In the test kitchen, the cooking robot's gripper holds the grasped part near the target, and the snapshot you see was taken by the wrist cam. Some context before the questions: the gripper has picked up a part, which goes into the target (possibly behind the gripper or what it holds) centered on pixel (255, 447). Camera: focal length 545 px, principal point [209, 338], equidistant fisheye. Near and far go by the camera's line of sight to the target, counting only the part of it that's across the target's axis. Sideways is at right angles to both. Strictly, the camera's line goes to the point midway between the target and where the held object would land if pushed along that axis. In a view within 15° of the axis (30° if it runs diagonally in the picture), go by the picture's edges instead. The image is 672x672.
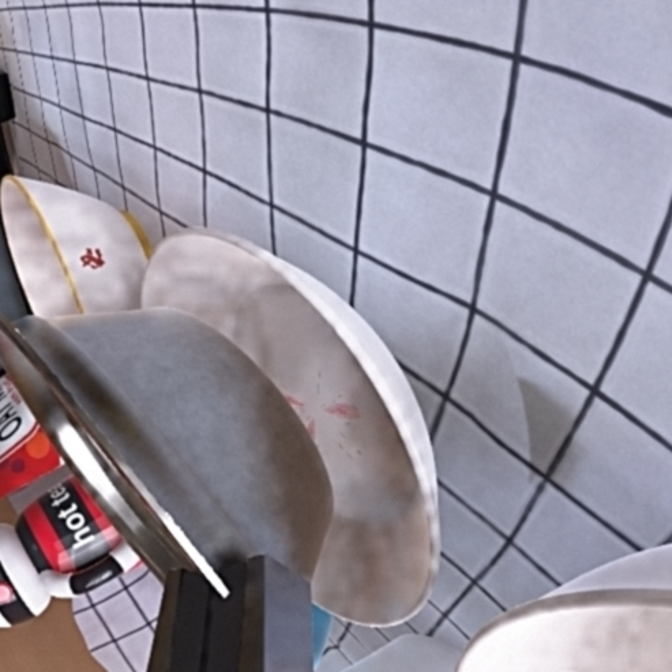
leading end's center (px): [234, 421]
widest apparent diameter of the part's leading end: 271 px
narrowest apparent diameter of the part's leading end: 95 px
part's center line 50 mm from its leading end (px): [128, 505]
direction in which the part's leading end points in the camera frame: [0.75, -0.54, 0.39]
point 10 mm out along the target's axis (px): [236, 459]
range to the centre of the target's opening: 23.1 cm
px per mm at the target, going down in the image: 2.4
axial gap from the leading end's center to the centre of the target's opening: 12.1 mm
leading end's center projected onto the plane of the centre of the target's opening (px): [259, 407]

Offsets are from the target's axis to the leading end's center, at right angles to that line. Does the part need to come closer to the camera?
No.

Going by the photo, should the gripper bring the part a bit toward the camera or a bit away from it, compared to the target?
A bit away from the camera, 23.8 mm.

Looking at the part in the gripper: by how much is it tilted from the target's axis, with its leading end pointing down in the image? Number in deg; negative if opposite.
-8

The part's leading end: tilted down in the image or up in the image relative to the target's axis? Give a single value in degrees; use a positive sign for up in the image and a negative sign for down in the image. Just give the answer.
8
